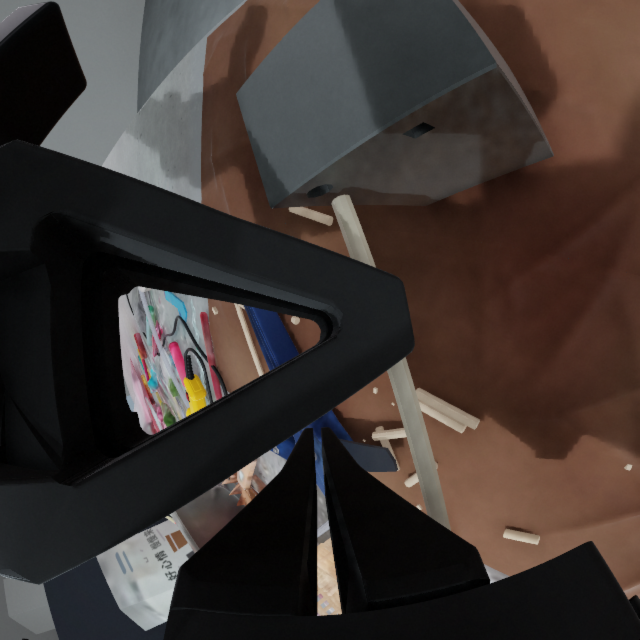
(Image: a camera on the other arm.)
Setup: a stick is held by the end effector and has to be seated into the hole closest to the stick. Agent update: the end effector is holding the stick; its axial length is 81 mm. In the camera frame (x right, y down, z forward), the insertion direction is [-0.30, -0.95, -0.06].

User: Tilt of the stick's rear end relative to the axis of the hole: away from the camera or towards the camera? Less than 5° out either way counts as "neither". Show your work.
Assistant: Leading end at [340, 199]
50 mm back along its center line: [416, 431]
If it were straight, that would be at [407, 421]
The difference has a component of 14.4 px towards the camera
At about 2.01 px/mm, that's 14.4 / 2.01 = 7.2 mm
Its rear end leans asin(7.2 / 50) = 8° that way, so its leading end points away from the camera
=> towards

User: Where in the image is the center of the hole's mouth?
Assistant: [319, 191]

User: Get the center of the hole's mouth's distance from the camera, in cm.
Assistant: 6.9 cm

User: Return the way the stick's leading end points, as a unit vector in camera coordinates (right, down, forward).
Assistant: [-0.30, -0.95, 0.09]

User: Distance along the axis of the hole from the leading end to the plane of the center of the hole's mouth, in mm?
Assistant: 2.5 mm

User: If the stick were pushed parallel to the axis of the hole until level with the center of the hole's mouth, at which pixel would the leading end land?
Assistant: [336, 188]
